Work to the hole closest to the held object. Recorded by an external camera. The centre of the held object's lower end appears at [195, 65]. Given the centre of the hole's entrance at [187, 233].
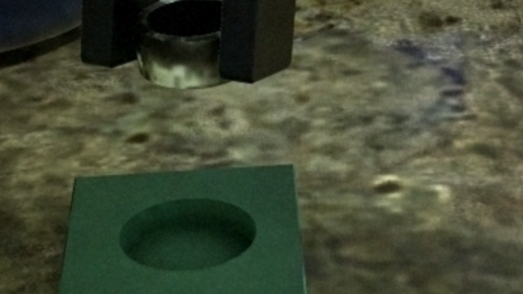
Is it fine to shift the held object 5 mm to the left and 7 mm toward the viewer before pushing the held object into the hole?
Yes. It's already straight, so go ahead.
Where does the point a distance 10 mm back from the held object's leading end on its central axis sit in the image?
[192, 20]
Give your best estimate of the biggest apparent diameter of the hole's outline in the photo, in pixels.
138 px
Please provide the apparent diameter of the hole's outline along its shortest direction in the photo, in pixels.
72 px
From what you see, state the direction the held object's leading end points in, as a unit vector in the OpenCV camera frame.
[0.06, 0.87, 0.49]
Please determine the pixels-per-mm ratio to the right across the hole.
4.6
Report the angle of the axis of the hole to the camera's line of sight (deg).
59°
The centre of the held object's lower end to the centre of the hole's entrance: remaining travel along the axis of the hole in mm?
37 mm
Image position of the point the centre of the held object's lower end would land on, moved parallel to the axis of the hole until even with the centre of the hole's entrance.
[207, 215]
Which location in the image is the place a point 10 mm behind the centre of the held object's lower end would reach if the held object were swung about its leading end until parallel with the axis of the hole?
[191, 21]
